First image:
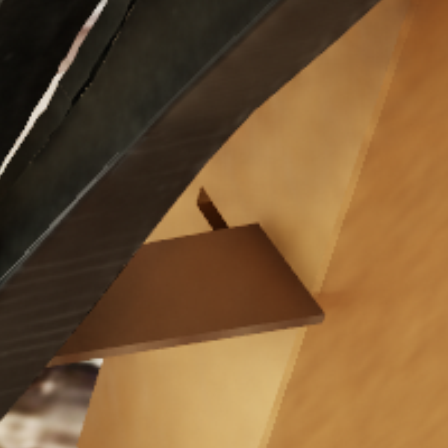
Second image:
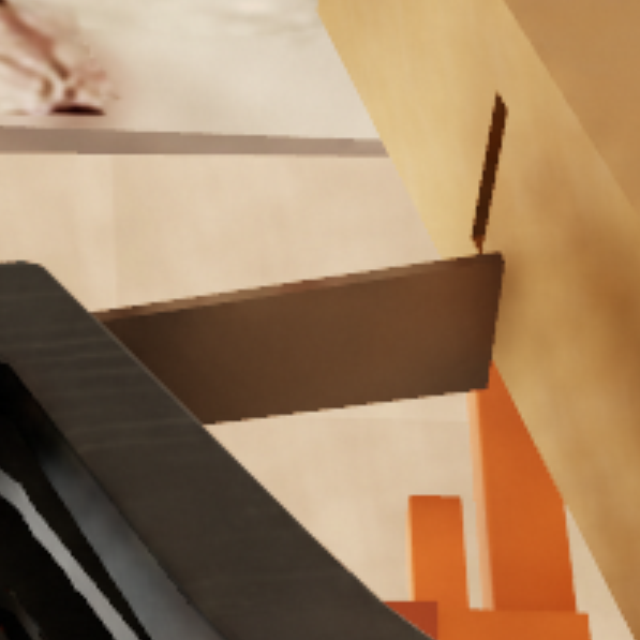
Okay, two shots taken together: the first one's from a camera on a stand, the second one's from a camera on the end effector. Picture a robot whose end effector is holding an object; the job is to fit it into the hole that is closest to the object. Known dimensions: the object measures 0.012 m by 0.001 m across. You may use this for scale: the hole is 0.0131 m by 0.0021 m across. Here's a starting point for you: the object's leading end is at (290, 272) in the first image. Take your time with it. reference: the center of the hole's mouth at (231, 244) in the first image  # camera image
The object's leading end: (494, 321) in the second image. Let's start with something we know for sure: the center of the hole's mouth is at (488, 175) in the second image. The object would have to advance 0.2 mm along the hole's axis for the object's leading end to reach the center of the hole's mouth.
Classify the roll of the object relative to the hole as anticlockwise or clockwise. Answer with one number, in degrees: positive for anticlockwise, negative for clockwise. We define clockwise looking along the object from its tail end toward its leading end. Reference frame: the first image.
2

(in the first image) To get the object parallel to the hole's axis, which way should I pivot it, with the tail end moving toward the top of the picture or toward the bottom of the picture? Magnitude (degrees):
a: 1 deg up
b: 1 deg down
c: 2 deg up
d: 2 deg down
c

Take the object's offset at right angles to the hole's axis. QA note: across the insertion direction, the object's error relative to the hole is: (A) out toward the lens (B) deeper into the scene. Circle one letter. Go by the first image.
A

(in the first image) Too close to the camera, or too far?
Too close.

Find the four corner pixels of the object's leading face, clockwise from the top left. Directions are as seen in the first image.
(258, 222), (325, 314), (322, 323), (256, 231)

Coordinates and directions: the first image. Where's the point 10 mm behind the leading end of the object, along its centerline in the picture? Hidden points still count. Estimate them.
(185, 291)

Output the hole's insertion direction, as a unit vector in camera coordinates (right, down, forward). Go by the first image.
[0.86, -0.12, 0.49]

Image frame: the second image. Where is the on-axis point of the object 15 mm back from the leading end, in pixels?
(283, 353)

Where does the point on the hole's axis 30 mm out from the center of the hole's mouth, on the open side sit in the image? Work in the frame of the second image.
(54, 235)

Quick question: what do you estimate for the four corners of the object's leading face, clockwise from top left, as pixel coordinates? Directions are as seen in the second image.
(501, 250), (506, 260), (487, 389), (482, 379)

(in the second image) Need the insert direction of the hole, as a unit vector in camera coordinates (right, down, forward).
[0.97, -0.13, 0.22]

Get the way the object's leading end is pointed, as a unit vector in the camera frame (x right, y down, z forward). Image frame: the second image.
[0.97, -0.13, 0.19]

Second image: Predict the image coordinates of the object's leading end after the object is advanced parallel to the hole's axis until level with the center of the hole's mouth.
(496, 321)

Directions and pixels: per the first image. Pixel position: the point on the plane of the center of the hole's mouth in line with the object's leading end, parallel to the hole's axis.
(292, 272)

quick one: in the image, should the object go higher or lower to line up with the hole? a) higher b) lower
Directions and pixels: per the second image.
a

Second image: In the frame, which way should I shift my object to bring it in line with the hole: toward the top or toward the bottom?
top
